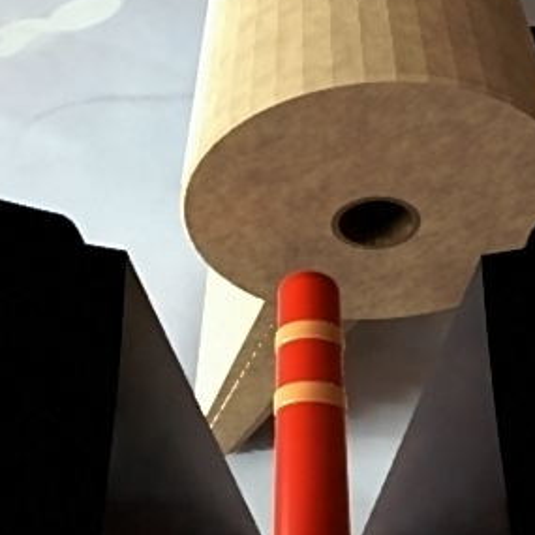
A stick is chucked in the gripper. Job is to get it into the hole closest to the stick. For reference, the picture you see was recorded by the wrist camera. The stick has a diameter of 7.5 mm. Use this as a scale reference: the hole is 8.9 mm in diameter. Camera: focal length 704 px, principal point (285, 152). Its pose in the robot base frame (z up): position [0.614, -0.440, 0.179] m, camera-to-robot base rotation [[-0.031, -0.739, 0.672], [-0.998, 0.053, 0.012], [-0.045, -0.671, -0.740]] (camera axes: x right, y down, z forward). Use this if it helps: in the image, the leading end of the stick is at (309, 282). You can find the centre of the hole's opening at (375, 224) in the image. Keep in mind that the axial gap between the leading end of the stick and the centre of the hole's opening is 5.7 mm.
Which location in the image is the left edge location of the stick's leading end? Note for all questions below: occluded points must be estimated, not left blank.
(278, 283)
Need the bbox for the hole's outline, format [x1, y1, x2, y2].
[337, 200, 414, 245]
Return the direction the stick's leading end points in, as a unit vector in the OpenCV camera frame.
[0.01, -0.75, 0.66]
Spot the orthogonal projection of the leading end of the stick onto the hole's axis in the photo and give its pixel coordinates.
(379, 265)
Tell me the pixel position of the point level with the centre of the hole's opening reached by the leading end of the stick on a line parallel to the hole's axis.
(308, 241)
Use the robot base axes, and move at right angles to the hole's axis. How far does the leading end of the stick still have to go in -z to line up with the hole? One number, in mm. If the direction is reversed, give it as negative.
-3.5
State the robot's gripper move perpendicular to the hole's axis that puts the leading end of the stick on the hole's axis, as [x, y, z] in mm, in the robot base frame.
[-0.4, -8.0, 3.5]
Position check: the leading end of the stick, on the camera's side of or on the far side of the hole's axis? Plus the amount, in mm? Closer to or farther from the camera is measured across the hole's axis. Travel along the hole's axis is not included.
3.2 mm to the far side
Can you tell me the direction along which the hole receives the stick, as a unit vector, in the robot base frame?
[1.00, -0.05, 0.00]
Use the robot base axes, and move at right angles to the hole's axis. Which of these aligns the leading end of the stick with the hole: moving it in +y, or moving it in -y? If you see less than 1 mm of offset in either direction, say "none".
-y
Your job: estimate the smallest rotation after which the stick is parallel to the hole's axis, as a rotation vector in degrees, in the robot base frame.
[0, 1, 0]
